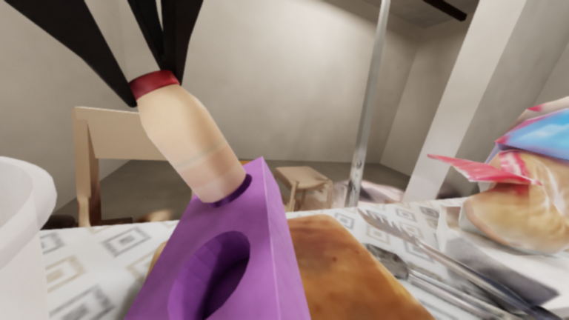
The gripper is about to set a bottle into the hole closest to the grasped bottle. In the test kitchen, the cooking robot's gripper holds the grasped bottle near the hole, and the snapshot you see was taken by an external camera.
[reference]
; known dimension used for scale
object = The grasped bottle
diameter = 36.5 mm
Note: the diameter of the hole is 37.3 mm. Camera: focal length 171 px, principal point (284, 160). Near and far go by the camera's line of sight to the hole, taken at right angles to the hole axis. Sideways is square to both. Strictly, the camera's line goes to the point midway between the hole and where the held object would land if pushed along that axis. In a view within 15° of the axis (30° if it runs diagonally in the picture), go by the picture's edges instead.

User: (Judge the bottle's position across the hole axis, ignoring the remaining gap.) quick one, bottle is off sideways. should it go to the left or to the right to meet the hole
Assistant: to the right

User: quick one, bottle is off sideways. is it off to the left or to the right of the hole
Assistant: to the left

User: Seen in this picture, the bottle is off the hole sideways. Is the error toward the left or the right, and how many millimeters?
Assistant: Toward the left, 1.7 mm
